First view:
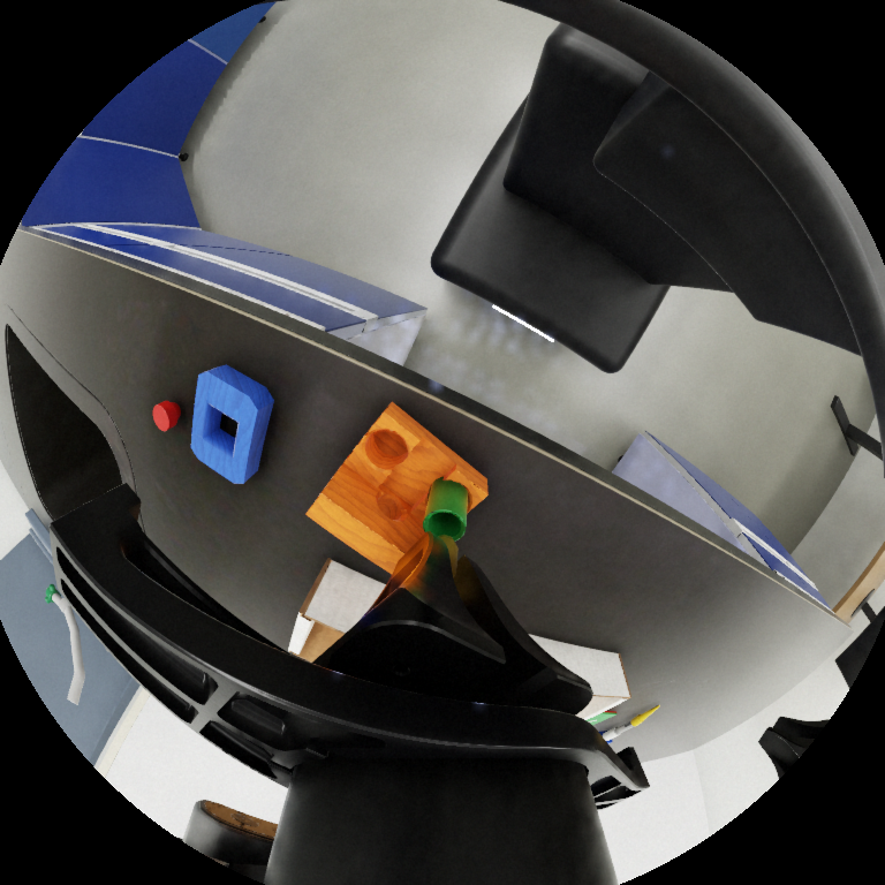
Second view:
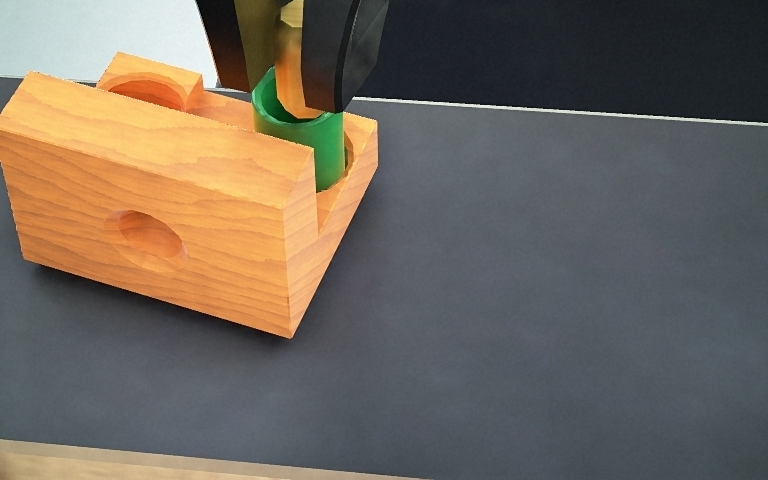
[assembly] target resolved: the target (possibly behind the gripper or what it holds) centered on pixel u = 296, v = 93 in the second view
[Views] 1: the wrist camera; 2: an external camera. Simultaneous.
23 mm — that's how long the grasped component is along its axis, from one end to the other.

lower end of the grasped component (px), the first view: (444, 542)
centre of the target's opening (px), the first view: (444, 527)
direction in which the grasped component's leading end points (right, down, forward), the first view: [0.08, -0.35, 0.93]
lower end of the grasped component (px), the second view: (307, 104)
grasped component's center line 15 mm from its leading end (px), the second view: (303, 45)
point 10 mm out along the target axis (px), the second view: (294, 57)
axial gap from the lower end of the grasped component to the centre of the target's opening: 3 mm
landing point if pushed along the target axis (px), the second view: (307, 113)
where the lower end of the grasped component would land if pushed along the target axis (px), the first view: (444, 538)
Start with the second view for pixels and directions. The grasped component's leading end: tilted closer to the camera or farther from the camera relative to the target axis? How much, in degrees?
4 deg closer
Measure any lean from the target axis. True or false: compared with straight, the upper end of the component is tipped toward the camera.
False
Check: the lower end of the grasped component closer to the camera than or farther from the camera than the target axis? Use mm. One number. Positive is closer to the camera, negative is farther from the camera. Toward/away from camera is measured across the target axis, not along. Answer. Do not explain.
+6
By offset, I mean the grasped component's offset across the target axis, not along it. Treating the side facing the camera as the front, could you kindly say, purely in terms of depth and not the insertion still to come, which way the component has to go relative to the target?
Toward the back
